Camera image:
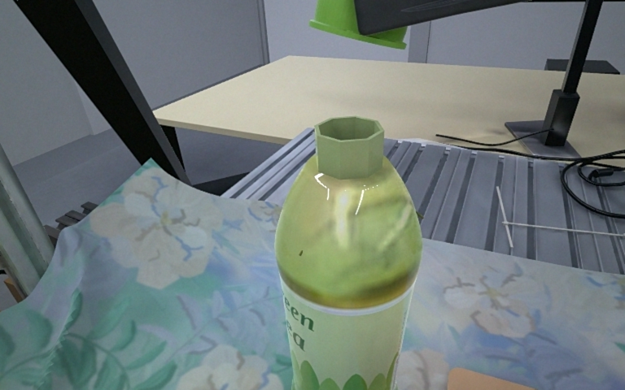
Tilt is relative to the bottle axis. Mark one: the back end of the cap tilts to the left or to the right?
right
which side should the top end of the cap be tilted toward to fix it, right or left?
left
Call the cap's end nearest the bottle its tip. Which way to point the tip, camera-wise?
Away from the camera.
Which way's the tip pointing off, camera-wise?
Toward the camera.
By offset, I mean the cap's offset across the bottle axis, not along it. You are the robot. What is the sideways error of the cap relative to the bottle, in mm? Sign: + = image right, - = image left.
+3 mm
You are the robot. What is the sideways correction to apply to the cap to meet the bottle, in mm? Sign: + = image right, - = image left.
-3 mm
